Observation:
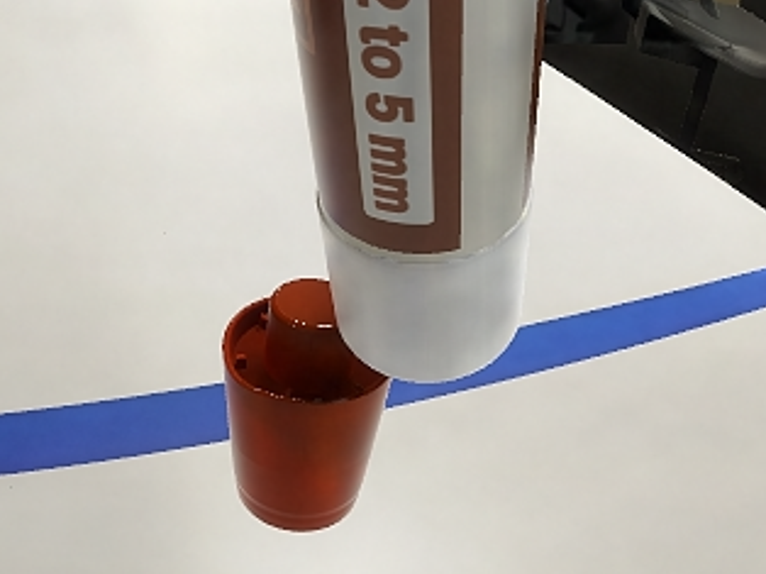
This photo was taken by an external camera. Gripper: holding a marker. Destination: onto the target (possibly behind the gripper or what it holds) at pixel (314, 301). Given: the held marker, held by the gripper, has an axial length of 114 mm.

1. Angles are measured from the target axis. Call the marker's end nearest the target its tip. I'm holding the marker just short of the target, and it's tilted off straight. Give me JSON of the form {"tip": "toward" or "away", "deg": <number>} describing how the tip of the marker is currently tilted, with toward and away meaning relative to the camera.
{"tip": "away", "deg": 17}
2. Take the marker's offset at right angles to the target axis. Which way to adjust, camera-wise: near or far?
Far.
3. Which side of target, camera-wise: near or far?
Near.
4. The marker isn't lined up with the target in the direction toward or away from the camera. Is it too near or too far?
Too near
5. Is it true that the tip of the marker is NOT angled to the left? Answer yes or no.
yes
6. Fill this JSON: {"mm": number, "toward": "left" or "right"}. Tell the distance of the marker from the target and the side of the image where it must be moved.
{"mm": 11.1, "toward": "left"}
